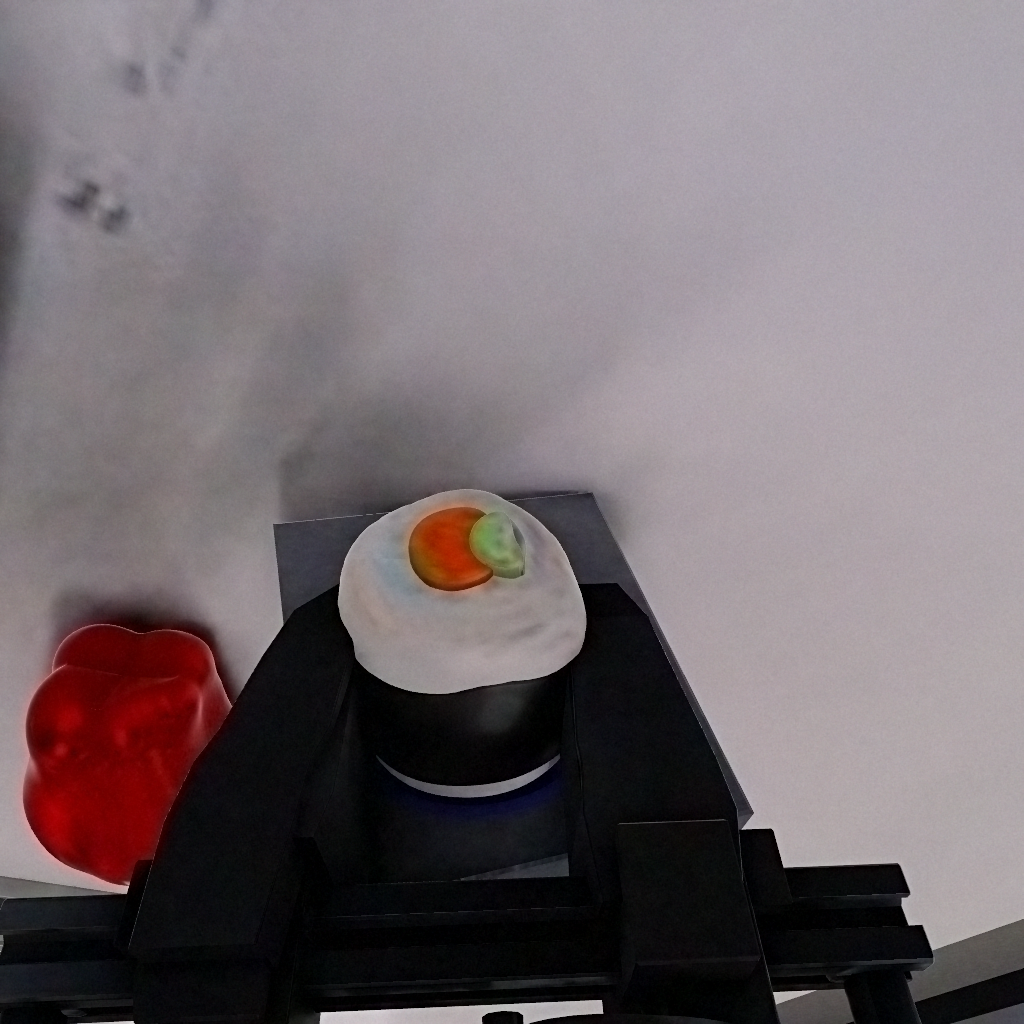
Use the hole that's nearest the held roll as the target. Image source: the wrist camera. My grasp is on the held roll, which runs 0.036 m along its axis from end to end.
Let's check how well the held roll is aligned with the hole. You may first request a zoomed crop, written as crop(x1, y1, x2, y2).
crop(150, 510, 630, 990)
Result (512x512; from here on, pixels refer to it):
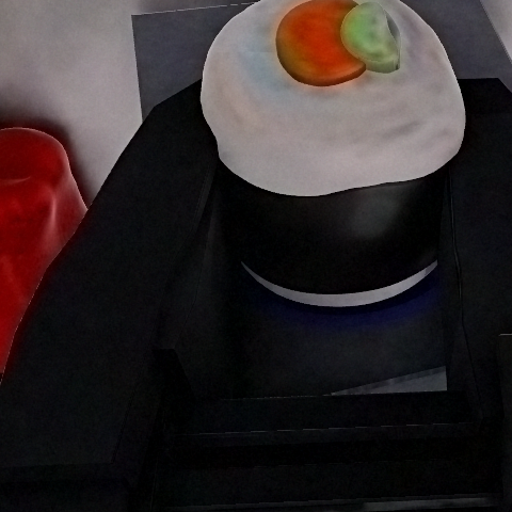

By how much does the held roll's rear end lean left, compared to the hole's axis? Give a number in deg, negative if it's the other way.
8

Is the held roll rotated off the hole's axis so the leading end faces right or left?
Right

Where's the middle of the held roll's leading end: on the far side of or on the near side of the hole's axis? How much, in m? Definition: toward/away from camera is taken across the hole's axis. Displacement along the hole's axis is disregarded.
Near side, 0.0020 m

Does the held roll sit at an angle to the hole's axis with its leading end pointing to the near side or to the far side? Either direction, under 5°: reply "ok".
ok

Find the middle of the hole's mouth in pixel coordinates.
(340, 208)

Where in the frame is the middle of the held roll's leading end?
(341, 211)

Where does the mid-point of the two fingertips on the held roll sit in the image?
(334, 135)

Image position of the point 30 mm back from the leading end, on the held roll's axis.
(335, 77)

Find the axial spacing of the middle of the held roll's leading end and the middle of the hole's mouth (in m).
0.0025 m

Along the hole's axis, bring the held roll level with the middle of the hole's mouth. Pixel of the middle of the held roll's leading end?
(340, 220)

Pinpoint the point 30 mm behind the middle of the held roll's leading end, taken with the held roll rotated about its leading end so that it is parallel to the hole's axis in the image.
(365, 84)

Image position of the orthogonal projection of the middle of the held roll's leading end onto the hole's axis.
(341, 199)
